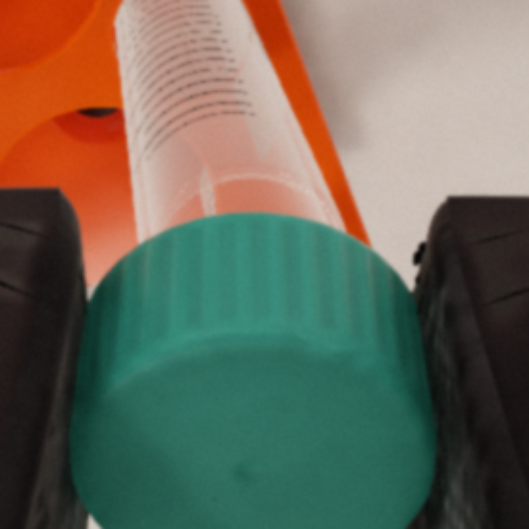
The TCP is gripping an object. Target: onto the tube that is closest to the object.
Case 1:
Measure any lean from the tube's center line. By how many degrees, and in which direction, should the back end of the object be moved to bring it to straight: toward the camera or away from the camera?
10°, toward the camera
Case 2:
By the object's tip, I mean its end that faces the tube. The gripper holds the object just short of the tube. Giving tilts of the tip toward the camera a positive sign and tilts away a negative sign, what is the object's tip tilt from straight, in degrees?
+10°
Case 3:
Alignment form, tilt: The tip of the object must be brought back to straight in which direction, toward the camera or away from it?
The tip must be brought back 10° away from the camera.
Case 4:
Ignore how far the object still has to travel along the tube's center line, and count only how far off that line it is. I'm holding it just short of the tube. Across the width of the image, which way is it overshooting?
To the left.
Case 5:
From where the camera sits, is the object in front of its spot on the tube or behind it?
in front
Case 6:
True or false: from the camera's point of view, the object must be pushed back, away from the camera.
True
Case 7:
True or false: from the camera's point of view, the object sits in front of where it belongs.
True
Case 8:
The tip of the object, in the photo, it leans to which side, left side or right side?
right
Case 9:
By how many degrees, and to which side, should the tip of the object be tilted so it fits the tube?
8° to the left
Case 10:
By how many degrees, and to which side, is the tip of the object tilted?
8° to the right
